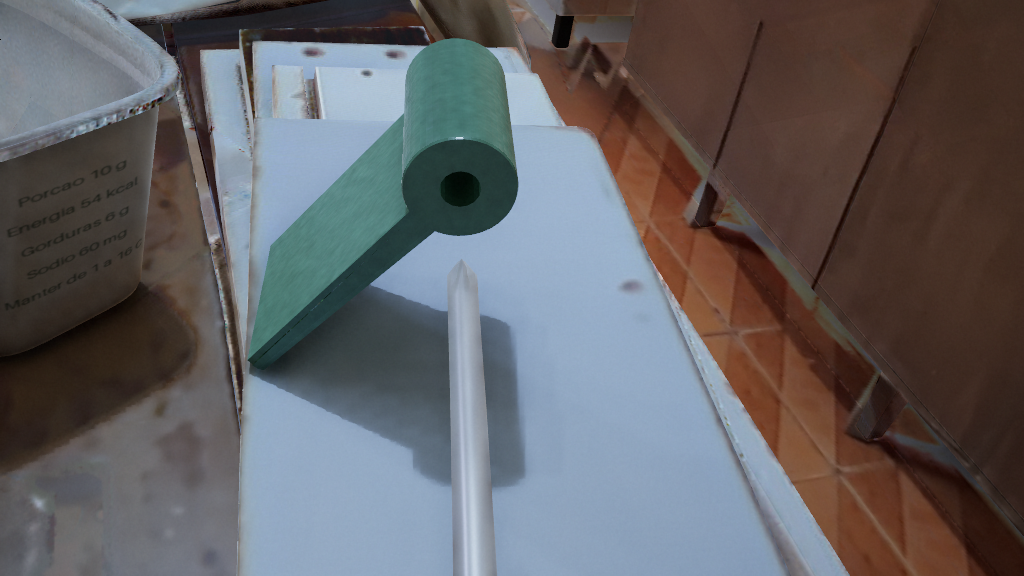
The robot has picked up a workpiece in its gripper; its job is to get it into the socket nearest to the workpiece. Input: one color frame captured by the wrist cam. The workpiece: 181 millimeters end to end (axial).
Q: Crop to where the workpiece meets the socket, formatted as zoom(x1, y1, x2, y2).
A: zoom(300, 160, 620, 480)
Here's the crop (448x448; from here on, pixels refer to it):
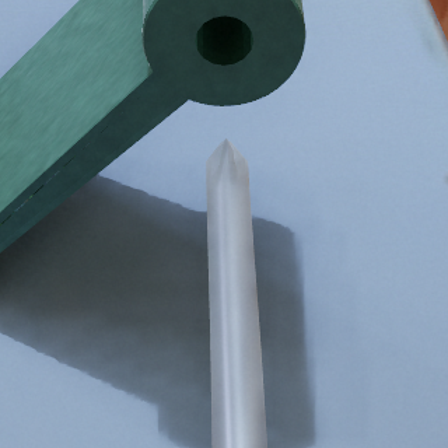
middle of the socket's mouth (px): [224, 41]
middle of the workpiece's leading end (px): [226, 140]
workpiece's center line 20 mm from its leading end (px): [230, 240]
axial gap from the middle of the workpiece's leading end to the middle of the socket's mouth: 24 mm
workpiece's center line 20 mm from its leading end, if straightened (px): [230, 254]
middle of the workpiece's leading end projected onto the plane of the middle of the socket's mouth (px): [221, 30]
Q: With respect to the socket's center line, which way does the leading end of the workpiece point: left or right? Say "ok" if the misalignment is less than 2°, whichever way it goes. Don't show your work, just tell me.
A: ok
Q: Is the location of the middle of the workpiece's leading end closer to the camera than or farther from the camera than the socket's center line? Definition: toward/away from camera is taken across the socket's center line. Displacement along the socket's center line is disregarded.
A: closer
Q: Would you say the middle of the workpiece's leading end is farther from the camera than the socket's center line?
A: no
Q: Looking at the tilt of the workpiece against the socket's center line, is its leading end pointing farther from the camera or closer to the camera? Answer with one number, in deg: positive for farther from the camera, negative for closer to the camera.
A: 5.5
